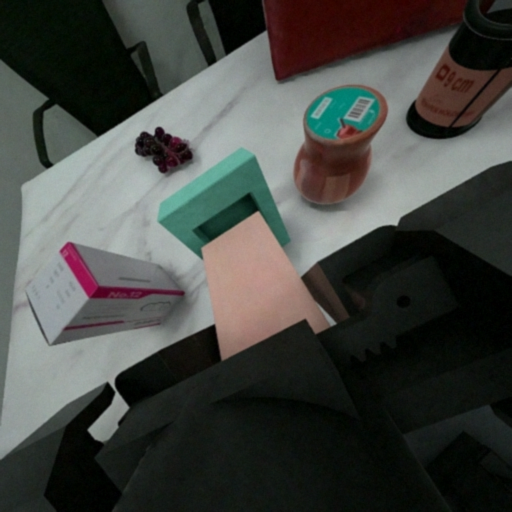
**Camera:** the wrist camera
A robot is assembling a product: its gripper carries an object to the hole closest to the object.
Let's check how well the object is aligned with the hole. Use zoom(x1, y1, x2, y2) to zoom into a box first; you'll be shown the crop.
zoom(150, 150, 350, 350)
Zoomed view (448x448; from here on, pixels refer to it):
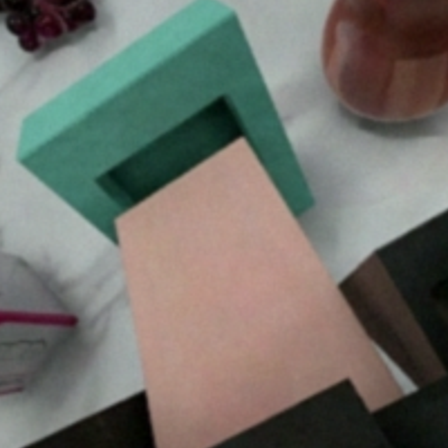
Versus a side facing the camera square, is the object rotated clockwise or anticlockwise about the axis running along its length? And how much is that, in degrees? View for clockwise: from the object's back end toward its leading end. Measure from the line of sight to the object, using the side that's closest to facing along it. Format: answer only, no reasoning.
14° anticlockwise
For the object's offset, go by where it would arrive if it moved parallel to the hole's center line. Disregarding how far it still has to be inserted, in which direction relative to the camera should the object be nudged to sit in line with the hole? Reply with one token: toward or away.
toward
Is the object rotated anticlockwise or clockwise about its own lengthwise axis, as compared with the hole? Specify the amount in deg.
3° anticlockwise
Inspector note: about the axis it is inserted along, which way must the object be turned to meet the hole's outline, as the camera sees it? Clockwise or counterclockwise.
clockwise
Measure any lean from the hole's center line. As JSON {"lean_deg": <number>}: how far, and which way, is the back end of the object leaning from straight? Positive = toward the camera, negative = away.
{"lean_deg": -7}
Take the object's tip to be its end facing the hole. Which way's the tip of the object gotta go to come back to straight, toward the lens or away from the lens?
Away
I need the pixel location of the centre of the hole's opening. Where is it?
(198, 188)
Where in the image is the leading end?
(212, 216)
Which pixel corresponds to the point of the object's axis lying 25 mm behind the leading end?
(231, 259)
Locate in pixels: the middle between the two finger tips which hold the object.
(274, 334)
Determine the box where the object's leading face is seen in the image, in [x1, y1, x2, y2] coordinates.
[113, 133, 292, 276]
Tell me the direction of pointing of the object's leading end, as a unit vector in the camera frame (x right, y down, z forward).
[-0.33, -0.72, 0.61]
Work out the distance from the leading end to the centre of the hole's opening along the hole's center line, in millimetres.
7.3
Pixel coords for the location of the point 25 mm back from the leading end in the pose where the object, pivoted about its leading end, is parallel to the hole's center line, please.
(231, 254)
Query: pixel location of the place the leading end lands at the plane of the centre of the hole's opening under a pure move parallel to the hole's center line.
(208, 207)
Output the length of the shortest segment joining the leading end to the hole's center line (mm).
11.7
